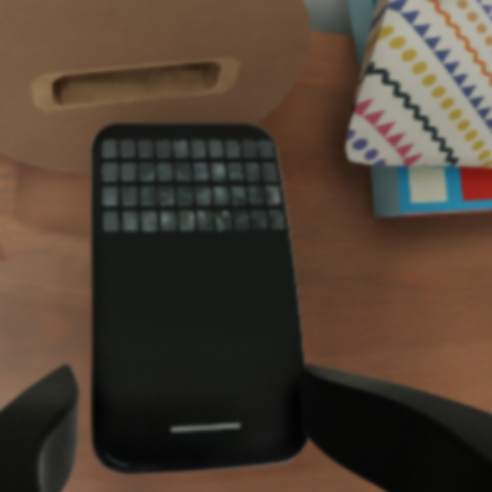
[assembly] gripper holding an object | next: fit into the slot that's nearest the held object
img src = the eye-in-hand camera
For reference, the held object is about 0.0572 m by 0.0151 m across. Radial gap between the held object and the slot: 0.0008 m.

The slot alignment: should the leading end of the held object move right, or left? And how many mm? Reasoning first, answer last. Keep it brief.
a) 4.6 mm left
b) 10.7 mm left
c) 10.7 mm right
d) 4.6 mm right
Leading end at (182, 130), slot at (137, 83)
Gap along the axis ≈ 25.8 mm
Pushed straight in, it lands at (165, 66)
Its miss has a component of 31.2 px right
Scale that way ≈ 2.92 px/mm
Offset = 31.2 / 2.92 = 10.7 mm
So: b

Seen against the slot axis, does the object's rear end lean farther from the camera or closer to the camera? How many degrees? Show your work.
If it were straight, the object would be seen about 59° from end-on
It's seen about 60° from end-on
Its rear end leans 60 - 59 = 1° farther from the camera, so its leading end points closer to the camera
So: farther, 1 deg

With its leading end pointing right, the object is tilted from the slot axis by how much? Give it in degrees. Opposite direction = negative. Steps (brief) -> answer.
Leading end at (182, 130)
50 mm back along its center line: (194, 286)
If it were straight, that would be at (218, 282)
The difference has a component of 24.8 px left
At about 3.62 px/mm, that's 24.8 / 3.62 = 6.9 mm
Its rear end leans asin(6.9 / 50) = 8° that way, so its leading end points right
So: 8

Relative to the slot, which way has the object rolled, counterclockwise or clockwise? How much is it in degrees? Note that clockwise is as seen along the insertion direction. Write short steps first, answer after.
Across its leading end, its midline runs from (103, 130) to (257, 131)
Matched to the slot, that would run from (103, 130) to (257, 131)
So it's rolled about 0°
So: 0 deg

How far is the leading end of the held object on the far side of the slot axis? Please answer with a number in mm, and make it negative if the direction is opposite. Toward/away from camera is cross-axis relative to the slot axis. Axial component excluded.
-5.4

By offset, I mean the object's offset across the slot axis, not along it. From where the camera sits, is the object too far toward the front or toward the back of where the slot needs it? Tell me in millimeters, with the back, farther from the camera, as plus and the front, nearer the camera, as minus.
-5.4 mm

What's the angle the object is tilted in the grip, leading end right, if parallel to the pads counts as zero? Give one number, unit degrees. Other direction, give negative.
0

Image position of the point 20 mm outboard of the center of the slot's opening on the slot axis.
(148, 131)

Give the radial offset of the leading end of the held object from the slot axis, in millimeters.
12.0 mm
